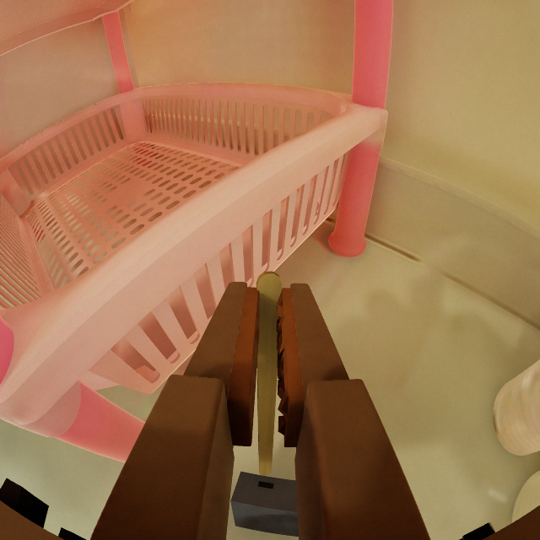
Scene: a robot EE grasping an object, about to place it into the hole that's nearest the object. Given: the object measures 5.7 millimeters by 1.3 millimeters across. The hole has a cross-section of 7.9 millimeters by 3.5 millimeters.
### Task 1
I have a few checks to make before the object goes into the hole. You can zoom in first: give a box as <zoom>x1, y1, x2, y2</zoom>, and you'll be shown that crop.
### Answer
<zoom>210, 410, 310, 510</zoom>
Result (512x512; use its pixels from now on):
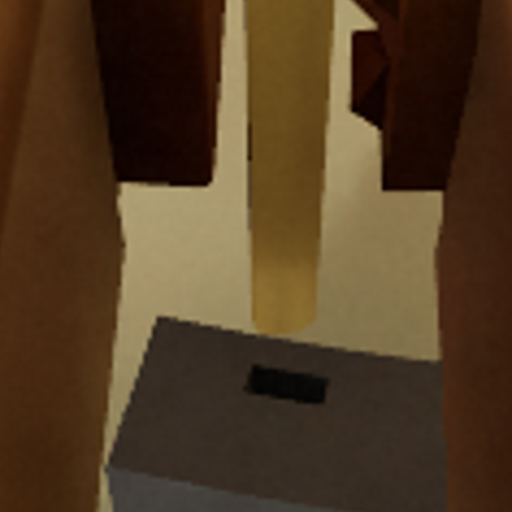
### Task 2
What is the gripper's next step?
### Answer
Tilt the object's back end 7.6° farther from the camera, pivoting on its leading end. Turn it 21.2° clockwise, as seen from its back end. Then slide it straight in.
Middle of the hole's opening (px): (286, 385)
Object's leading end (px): (283, 327)
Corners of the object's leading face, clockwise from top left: (256, 325), (307, 318), (310, 330), (258, 337)
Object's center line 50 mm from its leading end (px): (288, 54)
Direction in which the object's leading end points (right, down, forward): [-0.02, 0.91, 0.42]
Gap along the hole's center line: 12 mm
